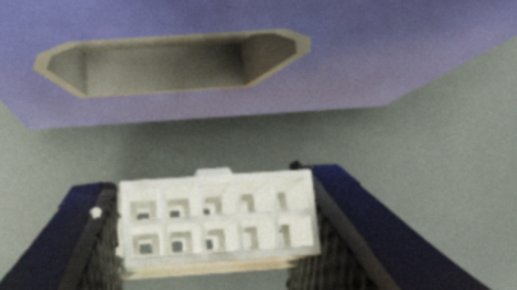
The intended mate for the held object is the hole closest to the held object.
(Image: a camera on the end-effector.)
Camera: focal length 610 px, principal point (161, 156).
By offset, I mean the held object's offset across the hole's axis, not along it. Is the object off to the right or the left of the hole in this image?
The right
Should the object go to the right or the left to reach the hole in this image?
The left
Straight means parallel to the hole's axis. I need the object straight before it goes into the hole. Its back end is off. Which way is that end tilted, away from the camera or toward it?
Toward the camera.
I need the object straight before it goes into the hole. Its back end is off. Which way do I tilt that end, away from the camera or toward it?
Away from the camera.
